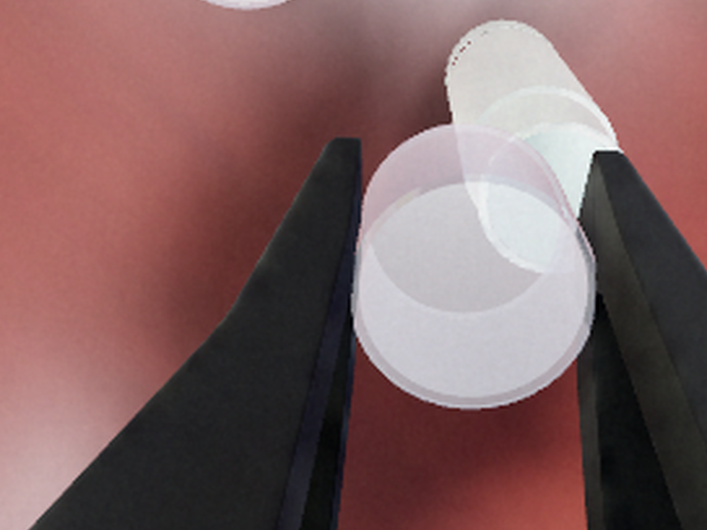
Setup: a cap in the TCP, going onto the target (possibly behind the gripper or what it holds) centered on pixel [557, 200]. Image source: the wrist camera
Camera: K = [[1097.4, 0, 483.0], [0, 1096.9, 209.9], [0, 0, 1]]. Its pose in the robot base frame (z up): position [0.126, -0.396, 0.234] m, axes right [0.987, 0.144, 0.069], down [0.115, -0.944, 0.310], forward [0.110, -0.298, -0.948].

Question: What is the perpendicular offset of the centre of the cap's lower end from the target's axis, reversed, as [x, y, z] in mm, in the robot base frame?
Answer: [14.4, -1.4, 0.0]

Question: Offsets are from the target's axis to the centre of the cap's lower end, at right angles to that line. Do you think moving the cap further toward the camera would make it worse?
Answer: Yes

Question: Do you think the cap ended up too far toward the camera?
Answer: Yes

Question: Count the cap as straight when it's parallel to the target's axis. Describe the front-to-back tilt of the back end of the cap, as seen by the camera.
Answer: Leaning toward the camera

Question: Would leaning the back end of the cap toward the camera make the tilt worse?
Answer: Yes

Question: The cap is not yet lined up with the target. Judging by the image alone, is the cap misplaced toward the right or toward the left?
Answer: Toward the left

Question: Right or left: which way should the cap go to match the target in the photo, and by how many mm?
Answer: Right, 12.4 mm

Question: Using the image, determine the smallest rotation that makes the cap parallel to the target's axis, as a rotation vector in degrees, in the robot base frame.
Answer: [2, 1, 0]

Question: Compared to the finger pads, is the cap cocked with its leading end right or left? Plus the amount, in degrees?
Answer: 0°

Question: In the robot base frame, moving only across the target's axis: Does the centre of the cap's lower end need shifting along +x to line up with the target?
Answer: Yes

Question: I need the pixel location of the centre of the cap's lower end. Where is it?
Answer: (464, 224)

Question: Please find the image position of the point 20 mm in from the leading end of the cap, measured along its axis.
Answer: (472, 281)

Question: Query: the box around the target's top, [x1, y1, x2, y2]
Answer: [478, 122, 636, 274]

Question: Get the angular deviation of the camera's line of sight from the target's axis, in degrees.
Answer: 19°

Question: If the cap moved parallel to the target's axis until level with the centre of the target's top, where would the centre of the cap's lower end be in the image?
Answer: (457, 178)

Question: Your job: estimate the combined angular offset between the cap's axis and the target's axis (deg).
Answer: 2°
